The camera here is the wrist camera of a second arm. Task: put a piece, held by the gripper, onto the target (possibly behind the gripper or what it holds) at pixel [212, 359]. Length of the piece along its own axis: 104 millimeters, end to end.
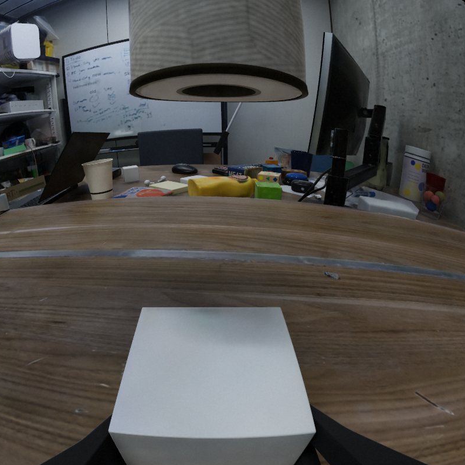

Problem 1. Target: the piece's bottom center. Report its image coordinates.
(218, 91)
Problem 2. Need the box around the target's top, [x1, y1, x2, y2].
[106, 306, 317, 432]
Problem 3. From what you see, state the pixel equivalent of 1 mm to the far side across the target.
2.0
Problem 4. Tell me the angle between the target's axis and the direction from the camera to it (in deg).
43
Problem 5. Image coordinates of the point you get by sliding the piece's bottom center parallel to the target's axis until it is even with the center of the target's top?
(217, 338)
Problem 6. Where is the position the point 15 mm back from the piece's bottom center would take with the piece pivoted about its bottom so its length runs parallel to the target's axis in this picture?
(216, 42)
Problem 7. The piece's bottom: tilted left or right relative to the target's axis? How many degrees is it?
1° left
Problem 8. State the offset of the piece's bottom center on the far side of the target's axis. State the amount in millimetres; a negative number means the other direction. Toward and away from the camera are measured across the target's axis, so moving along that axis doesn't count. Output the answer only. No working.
+11.2
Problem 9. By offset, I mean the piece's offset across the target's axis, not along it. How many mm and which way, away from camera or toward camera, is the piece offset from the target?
11.2 mm away from the camera.
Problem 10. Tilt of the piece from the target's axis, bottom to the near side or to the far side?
Near side
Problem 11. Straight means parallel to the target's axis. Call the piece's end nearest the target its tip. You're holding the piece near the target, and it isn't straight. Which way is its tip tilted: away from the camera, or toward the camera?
toward
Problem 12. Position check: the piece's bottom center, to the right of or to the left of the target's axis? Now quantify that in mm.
1.5 mm right
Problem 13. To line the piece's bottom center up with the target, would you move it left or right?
Left
